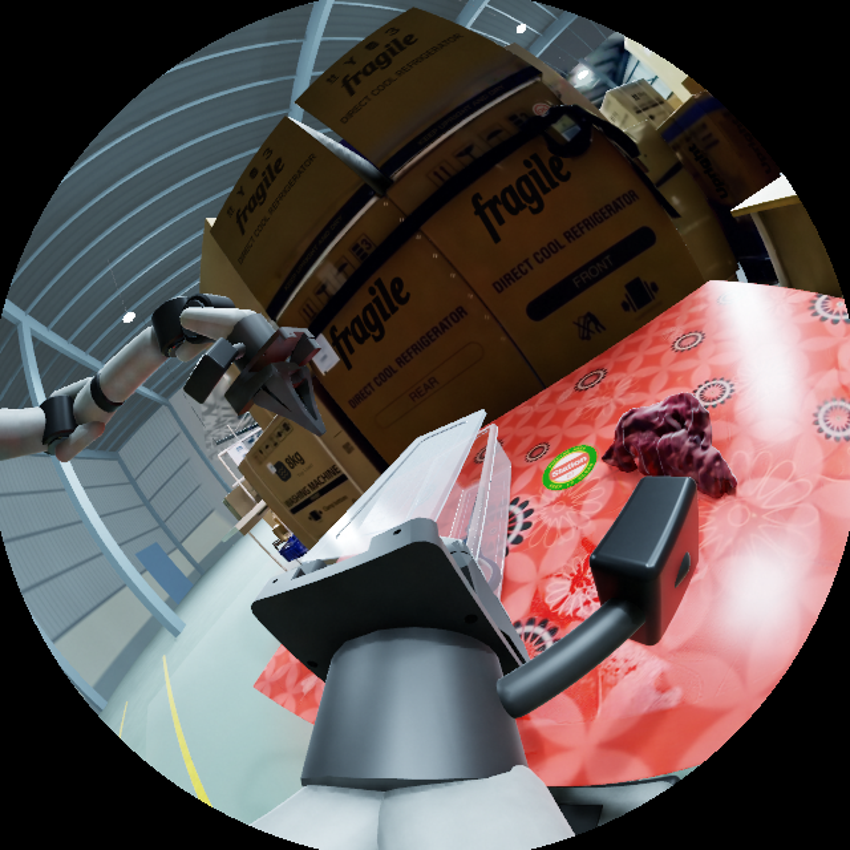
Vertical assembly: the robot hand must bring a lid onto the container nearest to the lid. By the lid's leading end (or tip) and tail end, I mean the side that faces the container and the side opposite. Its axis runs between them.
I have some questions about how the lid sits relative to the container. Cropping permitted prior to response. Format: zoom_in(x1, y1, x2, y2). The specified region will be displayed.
zoom_in(180, 310, 590, 720)
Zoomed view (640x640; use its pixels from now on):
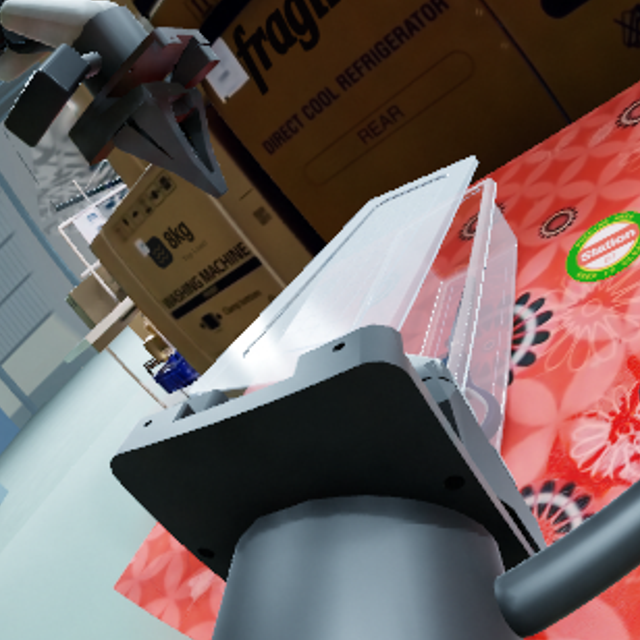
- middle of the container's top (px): [410, 295]
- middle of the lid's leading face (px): [373, 253]
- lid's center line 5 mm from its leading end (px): [369, 247]
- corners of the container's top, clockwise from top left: [396, 232], [492, 175], [441, 442], [276, 473]
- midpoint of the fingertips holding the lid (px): [368, 356]
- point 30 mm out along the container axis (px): [383, 265]
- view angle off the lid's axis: 74°
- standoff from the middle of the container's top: 41 mm
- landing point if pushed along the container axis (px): [409, 295]
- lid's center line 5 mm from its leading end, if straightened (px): [368, 248]

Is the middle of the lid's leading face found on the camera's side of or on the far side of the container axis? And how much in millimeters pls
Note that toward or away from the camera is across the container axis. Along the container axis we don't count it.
Unclear from this view: somewhere between 6 mm to the camera's side and 11 mm to the far side. I'd look again from closer, or from another side.

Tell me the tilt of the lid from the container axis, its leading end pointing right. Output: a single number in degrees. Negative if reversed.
-11

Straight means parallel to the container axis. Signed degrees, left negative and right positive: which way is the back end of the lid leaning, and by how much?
+11°
